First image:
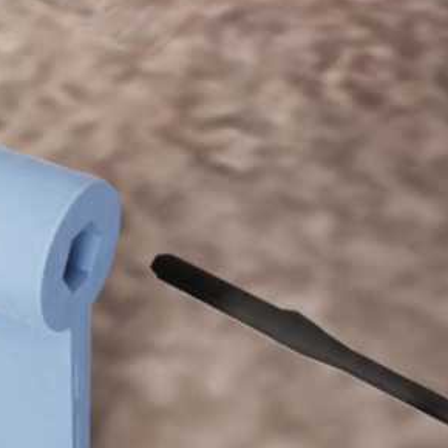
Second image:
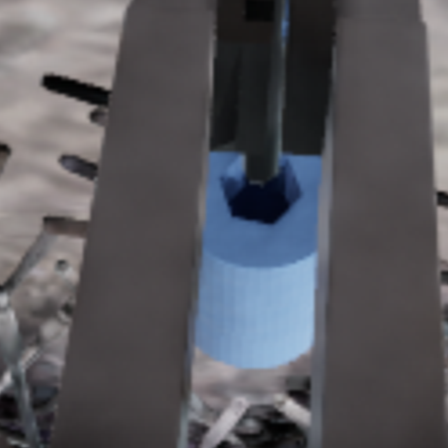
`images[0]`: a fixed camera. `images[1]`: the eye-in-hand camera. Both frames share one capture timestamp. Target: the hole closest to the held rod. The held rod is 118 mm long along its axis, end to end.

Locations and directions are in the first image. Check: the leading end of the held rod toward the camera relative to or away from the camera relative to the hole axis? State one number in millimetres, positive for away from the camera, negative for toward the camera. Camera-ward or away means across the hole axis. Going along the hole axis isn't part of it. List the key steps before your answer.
The first image: leading end at (154, 261), hole at (82, 257)
The second image: leading end at (259, 178), hole at (260, 187)
Let g be the gap along the axis, d the offset away from the first image's camera, and s the offset downward in the first image
s ≈ -2.5 mm
In the first image it looks 8.4 mm out along the axis: 0.92 g + 0.4 d = 8.4
In the second image it looks -0.2 mm across the axis (right is positive): -0.65 d + 0.76 s = -0.2
Solving: g = 10.3 mm, d = -2.6 mm
Answer: -2.6
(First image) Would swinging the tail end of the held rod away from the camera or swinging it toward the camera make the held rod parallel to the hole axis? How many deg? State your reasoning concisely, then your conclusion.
If it were straight, the held rod would be seen about 70° from end-on
It's seen about 79° from end-on
Its tail end leans 79 - 70 = 9° away from the camera, so its leading end points toward the camera
Answer: Toward, 9°
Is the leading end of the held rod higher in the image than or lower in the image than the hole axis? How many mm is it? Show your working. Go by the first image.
Leading end at (154, 261), hole at (82, 257)
Gap along the axis ≈ 10.3 mm
Pushed straight in, it lands at (81, 235)
Its miss has a component of 19.7 px up in the image
Scale that way ≈ 7.92 px/mm
Offset = 19.7 / 7.92 = 2.5 mm
Answer: Higher, 2.5 mm
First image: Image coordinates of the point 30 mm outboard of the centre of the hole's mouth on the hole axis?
(306, 337)
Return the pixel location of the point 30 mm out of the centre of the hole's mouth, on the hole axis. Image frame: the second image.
(269, 67)
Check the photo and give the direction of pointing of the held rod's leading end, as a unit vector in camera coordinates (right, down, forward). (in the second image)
[0.00, 0.65, 0.76]
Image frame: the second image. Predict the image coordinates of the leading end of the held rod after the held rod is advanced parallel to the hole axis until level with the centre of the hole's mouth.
(256, 215)
